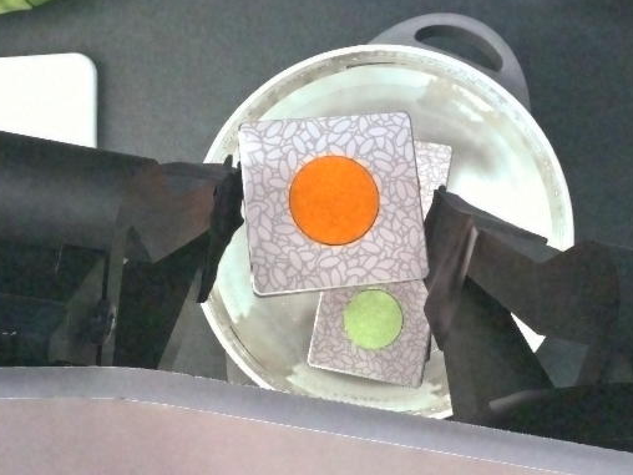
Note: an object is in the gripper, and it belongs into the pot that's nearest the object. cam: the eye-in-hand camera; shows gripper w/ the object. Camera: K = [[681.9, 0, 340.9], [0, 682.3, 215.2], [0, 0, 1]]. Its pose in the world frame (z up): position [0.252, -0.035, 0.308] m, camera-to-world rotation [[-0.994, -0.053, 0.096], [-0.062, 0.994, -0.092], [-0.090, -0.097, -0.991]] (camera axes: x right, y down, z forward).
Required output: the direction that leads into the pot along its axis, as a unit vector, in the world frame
[0.00, 0.00, -1.00]
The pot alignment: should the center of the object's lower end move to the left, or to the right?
Right
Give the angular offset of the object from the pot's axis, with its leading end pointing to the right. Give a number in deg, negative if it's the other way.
-13
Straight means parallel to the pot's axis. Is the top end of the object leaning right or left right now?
Right
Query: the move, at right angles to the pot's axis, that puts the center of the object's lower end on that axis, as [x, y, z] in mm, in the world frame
[-10.8, -0.2, 0.0]
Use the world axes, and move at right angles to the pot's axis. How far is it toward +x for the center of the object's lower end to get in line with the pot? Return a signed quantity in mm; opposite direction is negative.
-10.8
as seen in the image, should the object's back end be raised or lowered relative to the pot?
it should be lowered.
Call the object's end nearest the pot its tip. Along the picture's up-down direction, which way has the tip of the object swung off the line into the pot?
Downward
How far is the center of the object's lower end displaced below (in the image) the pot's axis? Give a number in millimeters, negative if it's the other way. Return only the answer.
-0.5
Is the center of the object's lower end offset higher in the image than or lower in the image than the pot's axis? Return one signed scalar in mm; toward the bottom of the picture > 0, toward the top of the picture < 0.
-0.5
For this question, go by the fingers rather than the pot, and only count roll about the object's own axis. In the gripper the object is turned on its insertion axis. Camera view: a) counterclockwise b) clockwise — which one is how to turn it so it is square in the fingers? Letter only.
b
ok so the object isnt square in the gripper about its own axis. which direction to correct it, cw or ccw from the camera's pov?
cw
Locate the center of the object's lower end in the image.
[323, 215]
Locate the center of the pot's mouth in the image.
[376, 231]
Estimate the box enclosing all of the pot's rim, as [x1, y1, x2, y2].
[195, 50, 566, 420]
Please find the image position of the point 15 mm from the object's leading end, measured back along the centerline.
[330, 206]
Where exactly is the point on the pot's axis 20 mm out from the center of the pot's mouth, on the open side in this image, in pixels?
[373, 225]
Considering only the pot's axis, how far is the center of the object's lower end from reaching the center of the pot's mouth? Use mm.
Hard to tell from nearly end-on: about 33 to 55 mm. A side view would help.
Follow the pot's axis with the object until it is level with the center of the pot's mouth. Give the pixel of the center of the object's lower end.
[340, 229]
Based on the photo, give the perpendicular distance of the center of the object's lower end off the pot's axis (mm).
10.8
